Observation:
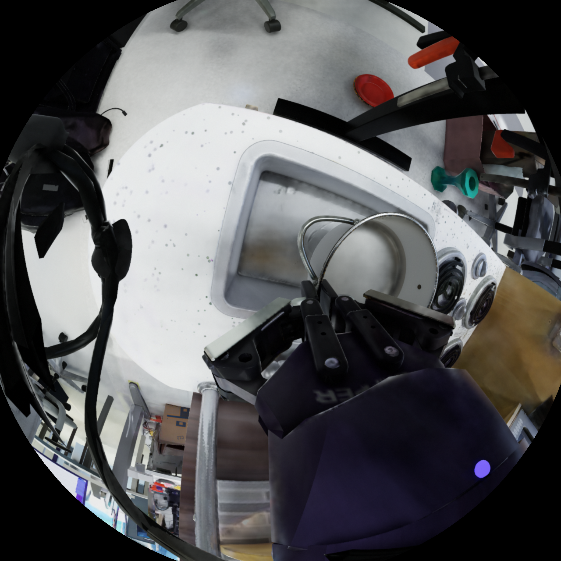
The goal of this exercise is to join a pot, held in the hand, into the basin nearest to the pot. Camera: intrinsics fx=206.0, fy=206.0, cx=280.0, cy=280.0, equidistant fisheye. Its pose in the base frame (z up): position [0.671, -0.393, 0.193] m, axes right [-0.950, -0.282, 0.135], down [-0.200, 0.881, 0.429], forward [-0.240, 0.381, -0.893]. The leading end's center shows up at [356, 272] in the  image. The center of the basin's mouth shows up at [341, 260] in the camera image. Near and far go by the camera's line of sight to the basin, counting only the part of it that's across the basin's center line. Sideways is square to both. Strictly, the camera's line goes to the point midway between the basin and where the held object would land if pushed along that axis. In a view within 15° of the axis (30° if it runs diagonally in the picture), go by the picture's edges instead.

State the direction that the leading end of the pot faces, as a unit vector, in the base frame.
[-0.05, 0.14, -0.99]
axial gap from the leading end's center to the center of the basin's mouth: 7.7 mm

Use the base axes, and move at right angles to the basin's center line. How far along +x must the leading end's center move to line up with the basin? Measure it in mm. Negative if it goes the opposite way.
19.3
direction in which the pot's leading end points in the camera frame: [-0.12, -0.29, 0.95]
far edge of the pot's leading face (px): [383, 296]
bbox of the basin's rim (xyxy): [220, 150, 431, 329]
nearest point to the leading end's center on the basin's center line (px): [344, 263]

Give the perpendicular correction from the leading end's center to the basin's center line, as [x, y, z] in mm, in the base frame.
[19.3, -6.0, 0.0]

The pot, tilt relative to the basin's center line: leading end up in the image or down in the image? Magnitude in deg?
down, 6°

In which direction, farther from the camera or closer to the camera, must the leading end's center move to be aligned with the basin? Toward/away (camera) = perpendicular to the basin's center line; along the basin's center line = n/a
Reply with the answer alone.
closer
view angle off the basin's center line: 32°
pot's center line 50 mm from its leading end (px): [381, 287]

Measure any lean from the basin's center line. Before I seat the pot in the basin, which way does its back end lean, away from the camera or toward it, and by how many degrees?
Toward the camera, by 6 degrees.

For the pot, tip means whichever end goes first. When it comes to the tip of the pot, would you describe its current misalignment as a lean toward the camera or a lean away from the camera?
Away
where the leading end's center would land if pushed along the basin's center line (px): [353, 269]
